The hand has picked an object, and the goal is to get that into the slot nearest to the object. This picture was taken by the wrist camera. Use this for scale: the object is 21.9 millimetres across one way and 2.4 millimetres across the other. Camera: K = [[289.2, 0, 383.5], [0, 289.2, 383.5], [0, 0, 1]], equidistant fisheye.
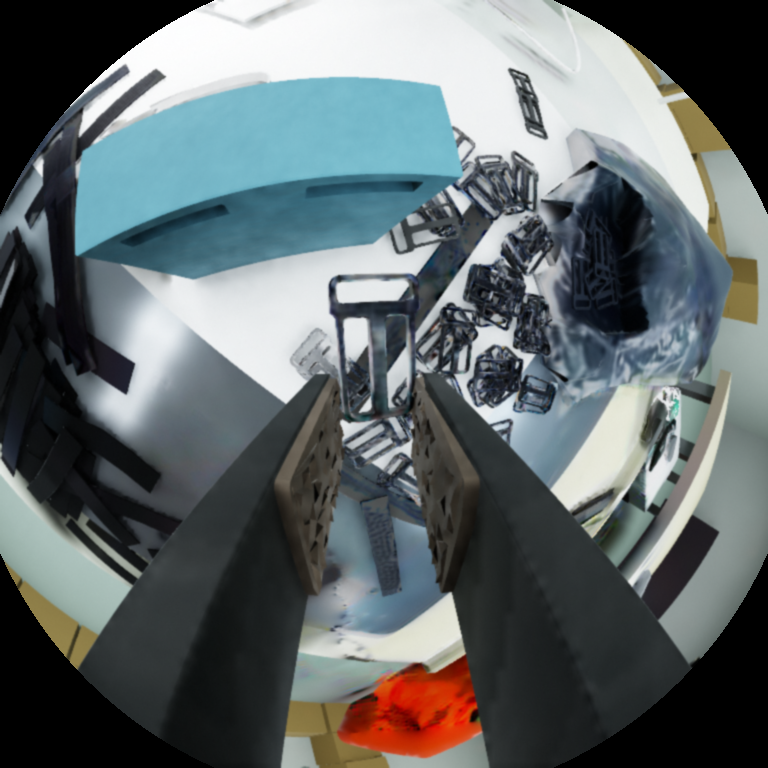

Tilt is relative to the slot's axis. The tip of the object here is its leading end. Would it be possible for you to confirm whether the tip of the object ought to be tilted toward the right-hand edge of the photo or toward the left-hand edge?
It ought to be tilted toward the left-hand edge.
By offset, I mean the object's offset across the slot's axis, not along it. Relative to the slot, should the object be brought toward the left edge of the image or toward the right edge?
It should be brought toward the right edge.
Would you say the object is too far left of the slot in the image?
Yes
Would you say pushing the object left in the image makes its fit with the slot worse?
Yes
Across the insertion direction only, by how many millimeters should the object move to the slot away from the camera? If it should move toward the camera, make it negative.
-3.2 mm
